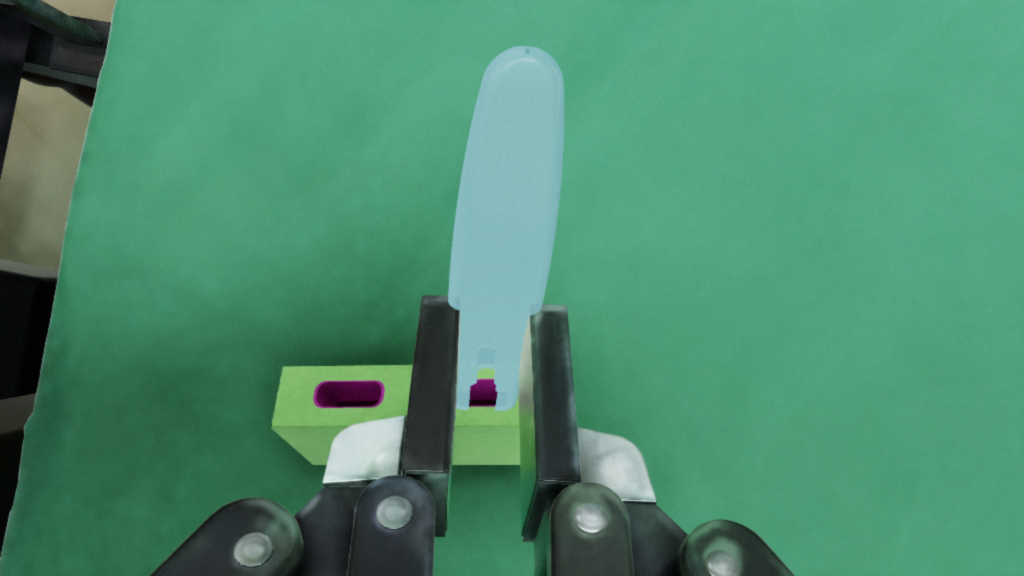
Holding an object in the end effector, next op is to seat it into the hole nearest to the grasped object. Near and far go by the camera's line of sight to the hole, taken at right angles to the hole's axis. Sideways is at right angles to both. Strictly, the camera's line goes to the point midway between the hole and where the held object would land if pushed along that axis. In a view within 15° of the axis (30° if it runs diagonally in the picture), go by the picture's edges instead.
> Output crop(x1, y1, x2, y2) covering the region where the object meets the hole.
crop(330, 250, 620, 540)
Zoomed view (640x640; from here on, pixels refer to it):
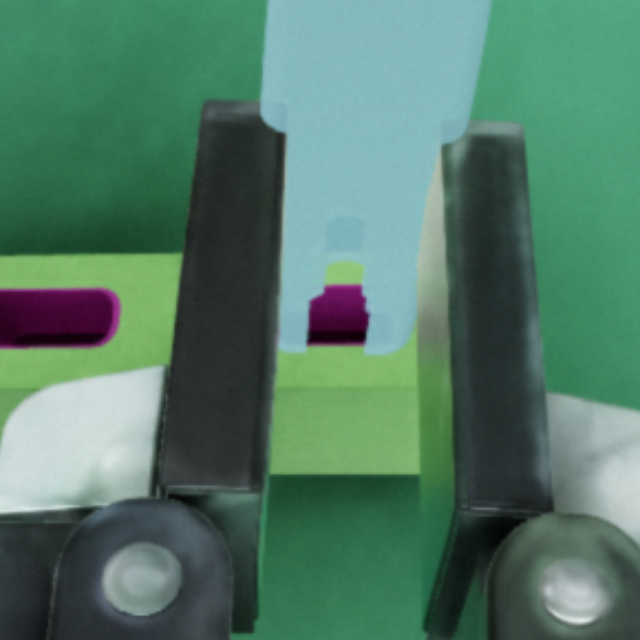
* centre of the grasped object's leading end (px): [336, 328]
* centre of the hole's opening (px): [334, 315]
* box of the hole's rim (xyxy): [260, 287, 408, 343]
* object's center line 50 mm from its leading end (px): [362, 126]
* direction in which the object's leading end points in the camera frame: [-0.08, 0.47, 0.88]
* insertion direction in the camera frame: [0.10, 0.49, 0.87]
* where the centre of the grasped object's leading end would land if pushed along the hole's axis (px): [358, 388]
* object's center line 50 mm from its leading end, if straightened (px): [254, 111]
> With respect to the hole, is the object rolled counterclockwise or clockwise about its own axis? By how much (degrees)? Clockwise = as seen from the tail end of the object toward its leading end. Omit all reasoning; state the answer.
counterclockwise, 1°
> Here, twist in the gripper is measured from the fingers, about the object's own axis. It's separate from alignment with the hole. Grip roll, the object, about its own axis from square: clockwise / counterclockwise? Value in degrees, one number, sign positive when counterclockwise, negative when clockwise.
1
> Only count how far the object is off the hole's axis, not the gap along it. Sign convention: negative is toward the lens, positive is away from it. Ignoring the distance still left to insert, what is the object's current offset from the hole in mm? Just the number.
-9.9
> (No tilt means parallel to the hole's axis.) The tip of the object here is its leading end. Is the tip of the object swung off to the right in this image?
No.
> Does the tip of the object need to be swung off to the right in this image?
Yes.
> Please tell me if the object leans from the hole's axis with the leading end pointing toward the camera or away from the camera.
away
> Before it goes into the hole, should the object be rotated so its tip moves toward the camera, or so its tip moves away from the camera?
It should be rotated so its tip moves toward the camera.
